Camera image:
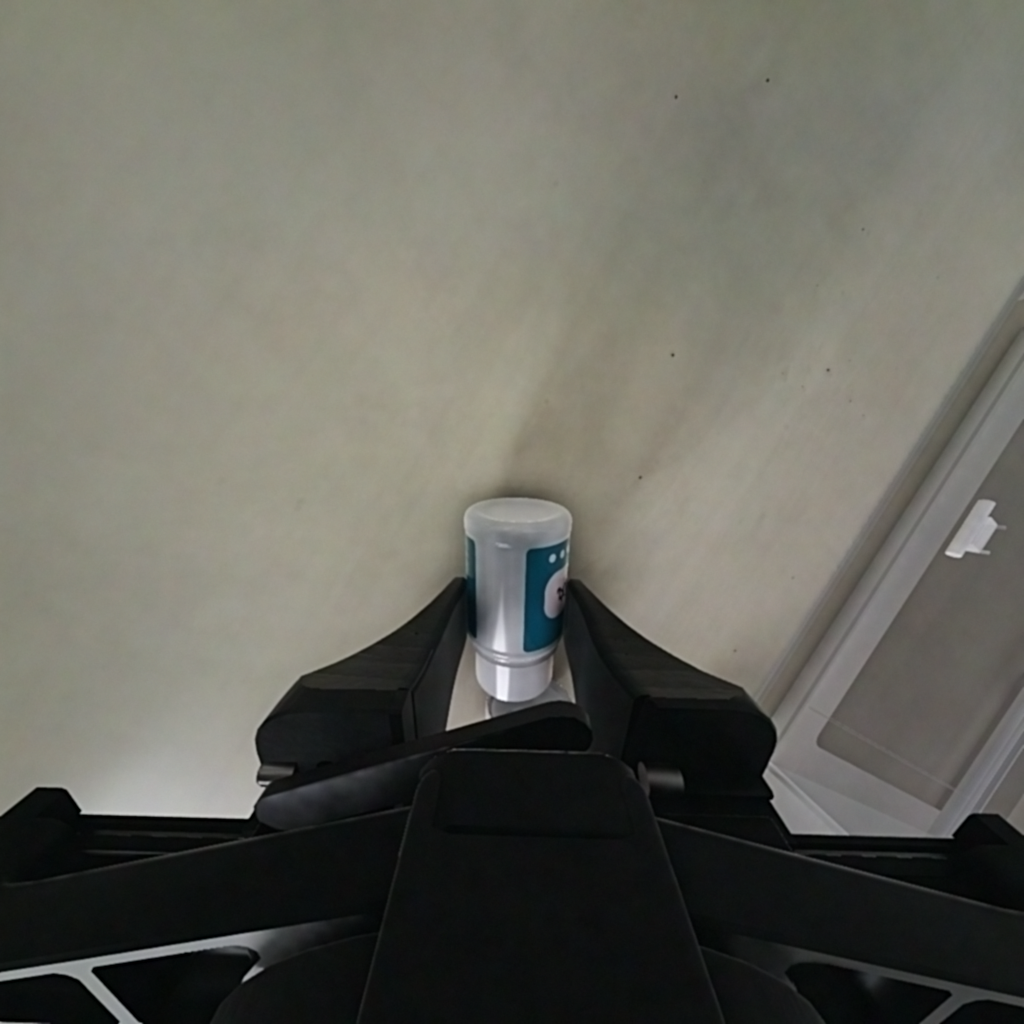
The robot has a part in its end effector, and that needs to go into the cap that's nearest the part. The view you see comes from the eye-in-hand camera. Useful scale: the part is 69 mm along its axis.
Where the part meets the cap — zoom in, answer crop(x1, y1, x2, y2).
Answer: crop(340, 440, 740, 840)
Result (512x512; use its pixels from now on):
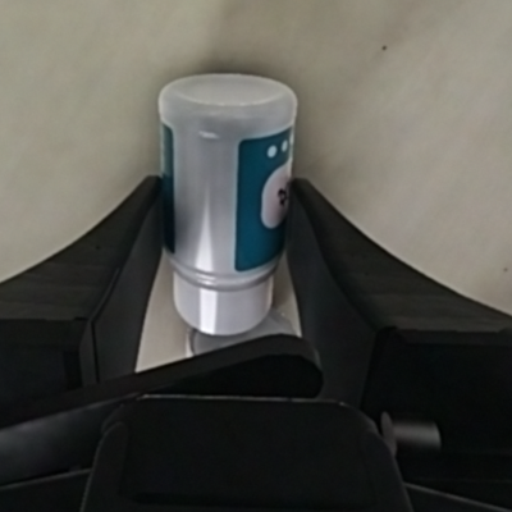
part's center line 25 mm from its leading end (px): [224, 225]
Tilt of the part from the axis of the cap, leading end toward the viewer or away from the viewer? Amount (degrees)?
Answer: 7 deg away
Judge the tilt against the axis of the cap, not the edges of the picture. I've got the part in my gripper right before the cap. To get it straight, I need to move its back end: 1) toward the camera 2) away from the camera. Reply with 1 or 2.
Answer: 2
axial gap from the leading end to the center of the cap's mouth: 13 mm
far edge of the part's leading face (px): [224, 260]
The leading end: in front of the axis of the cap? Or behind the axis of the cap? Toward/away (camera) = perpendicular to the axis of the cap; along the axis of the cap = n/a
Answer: behind
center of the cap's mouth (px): [242, 334]
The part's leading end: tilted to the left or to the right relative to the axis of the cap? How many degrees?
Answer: 0 deg
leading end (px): [222, 293]
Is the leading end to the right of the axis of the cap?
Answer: no
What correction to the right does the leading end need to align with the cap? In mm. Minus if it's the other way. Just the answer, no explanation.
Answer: 7
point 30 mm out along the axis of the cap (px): [245, 248]
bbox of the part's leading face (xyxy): [174, 260, 271, 334]
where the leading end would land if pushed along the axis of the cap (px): [222, 330]
